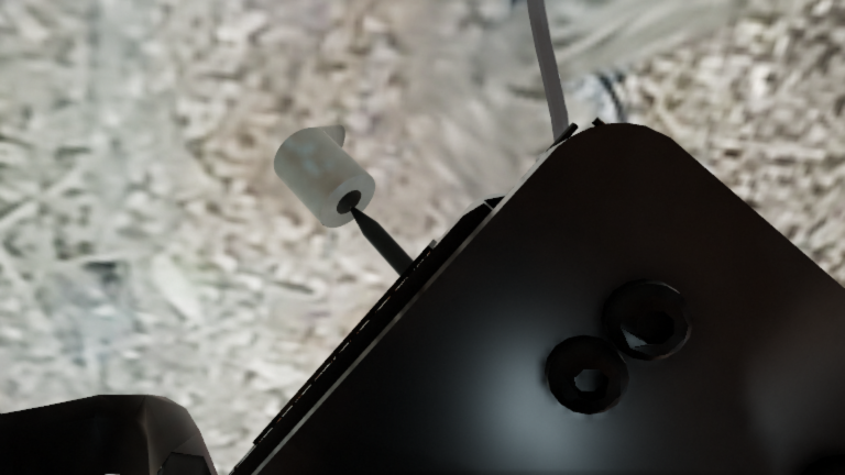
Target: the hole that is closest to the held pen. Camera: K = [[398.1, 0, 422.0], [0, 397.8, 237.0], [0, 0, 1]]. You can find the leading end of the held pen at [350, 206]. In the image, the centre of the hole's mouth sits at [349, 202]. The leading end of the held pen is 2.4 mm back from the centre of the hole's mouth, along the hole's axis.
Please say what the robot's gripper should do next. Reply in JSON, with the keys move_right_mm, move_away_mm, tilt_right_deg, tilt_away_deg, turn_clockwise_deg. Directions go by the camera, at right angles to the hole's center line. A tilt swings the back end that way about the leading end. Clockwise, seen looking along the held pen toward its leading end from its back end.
{"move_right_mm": 0.9, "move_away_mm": 1.3, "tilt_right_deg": 2, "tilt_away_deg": 3, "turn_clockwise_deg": 0}
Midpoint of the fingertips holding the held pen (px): [478, 340]
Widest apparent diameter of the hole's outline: 31 px
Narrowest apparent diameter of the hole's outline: 16 px
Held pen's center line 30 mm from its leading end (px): [396, 257]
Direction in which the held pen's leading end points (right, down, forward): [-0.64, -0.66, 0.39]
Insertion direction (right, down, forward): [-0.68, -0.65, 0.33]
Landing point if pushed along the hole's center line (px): [346, 202]
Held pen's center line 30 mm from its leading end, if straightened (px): [399, 257]
